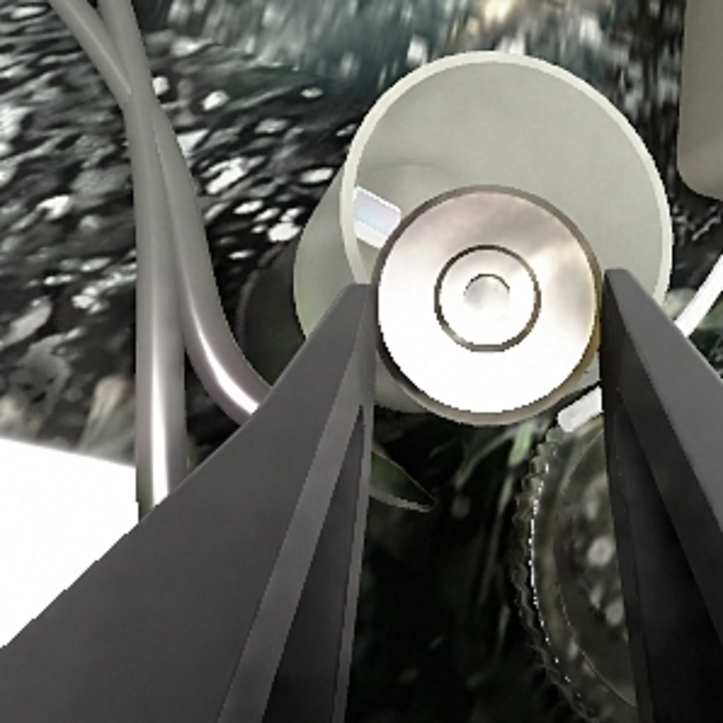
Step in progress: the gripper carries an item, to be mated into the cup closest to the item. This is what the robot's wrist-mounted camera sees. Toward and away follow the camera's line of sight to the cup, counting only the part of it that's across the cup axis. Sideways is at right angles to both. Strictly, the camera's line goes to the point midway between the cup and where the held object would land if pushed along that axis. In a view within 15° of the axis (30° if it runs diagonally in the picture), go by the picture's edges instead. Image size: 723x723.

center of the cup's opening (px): [516, 215]
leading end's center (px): [486, 304]
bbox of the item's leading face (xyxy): [371, 193, 601, 424]
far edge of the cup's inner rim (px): [634, 144]
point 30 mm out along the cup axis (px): [596, 159]
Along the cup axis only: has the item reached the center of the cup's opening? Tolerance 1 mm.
no
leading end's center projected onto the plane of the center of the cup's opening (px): [429, 334]
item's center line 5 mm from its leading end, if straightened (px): [500, 297]
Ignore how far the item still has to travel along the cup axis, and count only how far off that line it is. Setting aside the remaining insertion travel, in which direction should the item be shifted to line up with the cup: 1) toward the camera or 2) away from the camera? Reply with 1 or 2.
2
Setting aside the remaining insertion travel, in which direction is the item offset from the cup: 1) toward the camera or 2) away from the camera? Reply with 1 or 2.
1
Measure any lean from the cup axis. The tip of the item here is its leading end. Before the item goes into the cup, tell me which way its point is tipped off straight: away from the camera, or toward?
Away
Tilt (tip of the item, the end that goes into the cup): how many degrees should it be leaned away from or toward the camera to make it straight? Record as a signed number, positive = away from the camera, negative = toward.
-18°
